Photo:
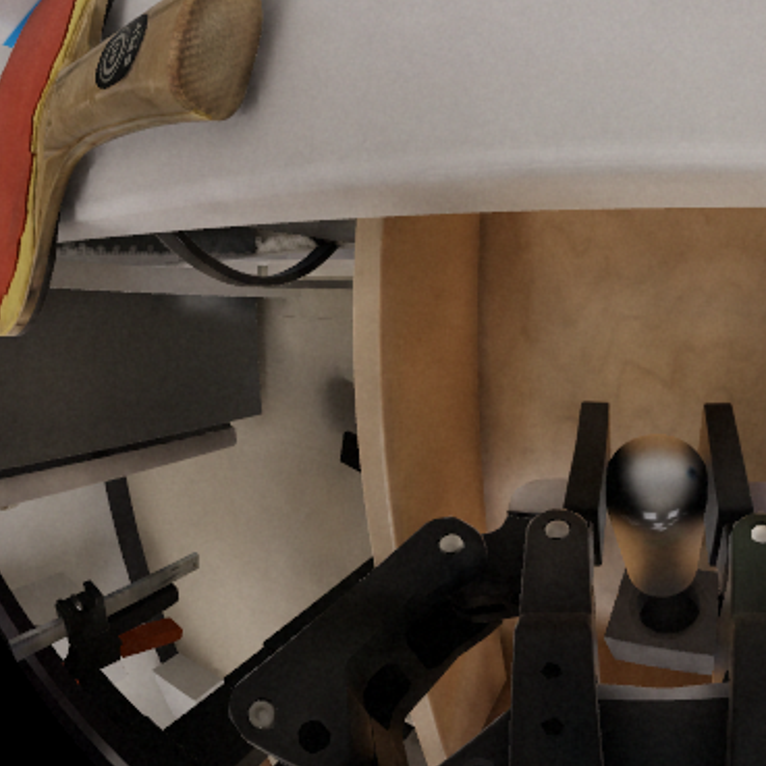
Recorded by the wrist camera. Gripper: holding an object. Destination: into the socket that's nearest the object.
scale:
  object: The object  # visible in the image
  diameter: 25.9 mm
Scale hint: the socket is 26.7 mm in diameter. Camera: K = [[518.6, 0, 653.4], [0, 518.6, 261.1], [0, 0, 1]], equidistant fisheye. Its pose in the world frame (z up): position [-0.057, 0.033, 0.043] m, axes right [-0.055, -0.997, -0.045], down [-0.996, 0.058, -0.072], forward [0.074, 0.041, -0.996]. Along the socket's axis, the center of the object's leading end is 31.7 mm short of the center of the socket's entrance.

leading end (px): (662, 565)
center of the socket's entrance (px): (668, 605)
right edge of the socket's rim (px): (700, 600)
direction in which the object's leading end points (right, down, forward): [0.03, 0.74, 0.67]
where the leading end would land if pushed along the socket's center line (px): (666, 596)
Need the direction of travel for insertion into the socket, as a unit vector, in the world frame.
[-0.82, 0.00, -0.57]
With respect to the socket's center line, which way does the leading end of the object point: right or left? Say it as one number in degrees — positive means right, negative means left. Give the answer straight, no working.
-1
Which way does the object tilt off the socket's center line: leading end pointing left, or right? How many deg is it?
left, 1 degree
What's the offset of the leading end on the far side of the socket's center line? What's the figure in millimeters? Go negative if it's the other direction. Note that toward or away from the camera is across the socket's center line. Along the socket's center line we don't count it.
+4.1
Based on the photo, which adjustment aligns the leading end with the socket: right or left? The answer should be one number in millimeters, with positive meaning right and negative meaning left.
+0.2
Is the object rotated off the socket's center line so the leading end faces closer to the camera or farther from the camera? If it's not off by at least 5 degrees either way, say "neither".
farther
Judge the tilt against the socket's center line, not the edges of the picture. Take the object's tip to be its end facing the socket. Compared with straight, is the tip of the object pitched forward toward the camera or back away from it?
The tip is pitched back away from the camera.
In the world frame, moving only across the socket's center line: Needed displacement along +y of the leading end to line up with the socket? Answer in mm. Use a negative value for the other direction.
-0.7
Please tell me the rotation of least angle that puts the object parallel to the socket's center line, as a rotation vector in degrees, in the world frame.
[-1, 12, 2]
